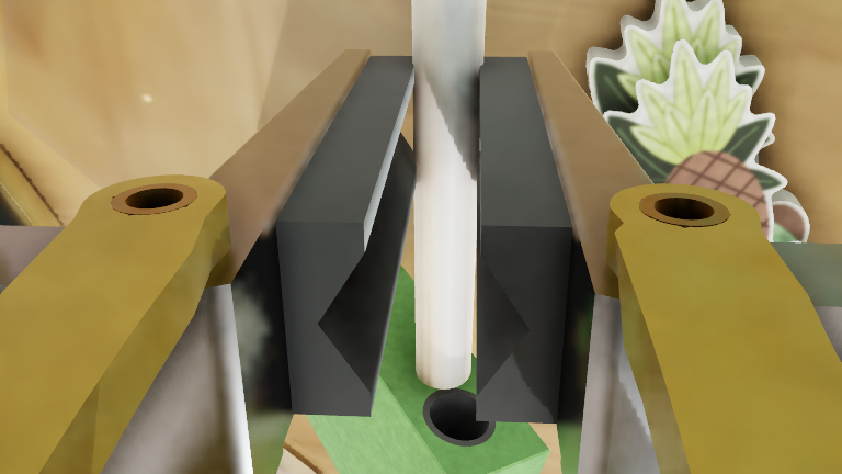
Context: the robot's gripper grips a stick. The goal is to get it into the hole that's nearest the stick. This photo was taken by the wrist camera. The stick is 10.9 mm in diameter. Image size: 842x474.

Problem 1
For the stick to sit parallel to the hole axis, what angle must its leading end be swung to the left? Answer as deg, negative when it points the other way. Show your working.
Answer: Leading end at [443, 371]
50 mm back along its center line: [446, 150]
If it were straight, that would be at [508, 159]
The difference has a component of 61.8 px to the left
At about 6.05 px/mm, that's 61.8 / 6.05 = 10.2 mm
Its back end leans asin(10.2 / 50) = 12° that way, so its leading end points to the right
So: 12
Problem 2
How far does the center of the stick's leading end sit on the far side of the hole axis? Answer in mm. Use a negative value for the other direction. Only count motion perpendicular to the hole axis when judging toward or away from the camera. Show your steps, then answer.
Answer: Leading end at [443, 371], hole at [459, 416]
Gap along the axis ≈ 1.6 mm
Pushed straight in, it lands at [441, 377]
Its miss has a component of 30.9 px further from the camera
Scale that way ≈ 3.66 px/mm
Offset = 30.9 / 3.66 = 8.4 mm
So: 8.4
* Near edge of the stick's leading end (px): [436, 391]
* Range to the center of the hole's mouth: 15.8 cm
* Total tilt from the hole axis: 12°
